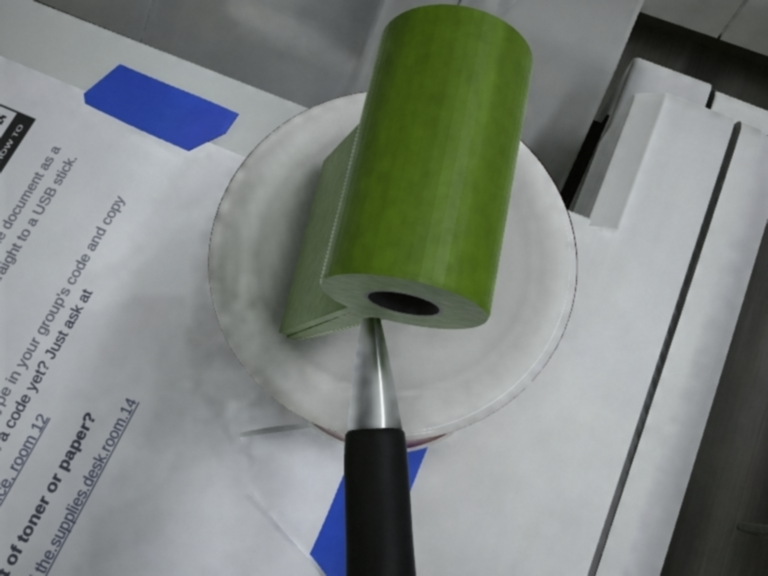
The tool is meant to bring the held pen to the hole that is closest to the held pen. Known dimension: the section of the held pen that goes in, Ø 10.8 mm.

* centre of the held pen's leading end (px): (370, 319)
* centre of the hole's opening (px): (403, 303)
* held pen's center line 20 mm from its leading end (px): (375, 436)
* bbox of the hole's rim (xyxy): [368, 291, 439, 315]
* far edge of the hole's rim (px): (400, 312)
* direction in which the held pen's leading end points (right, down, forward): [-0.04, -0.96, 0.27]
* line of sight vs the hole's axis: 75 deg
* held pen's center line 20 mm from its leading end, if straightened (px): (345, 434)
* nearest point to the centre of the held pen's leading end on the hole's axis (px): (401, 312)
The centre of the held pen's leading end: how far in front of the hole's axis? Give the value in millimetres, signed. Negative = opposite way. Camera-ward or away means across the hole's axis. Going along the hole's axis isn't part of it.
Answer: -9.3
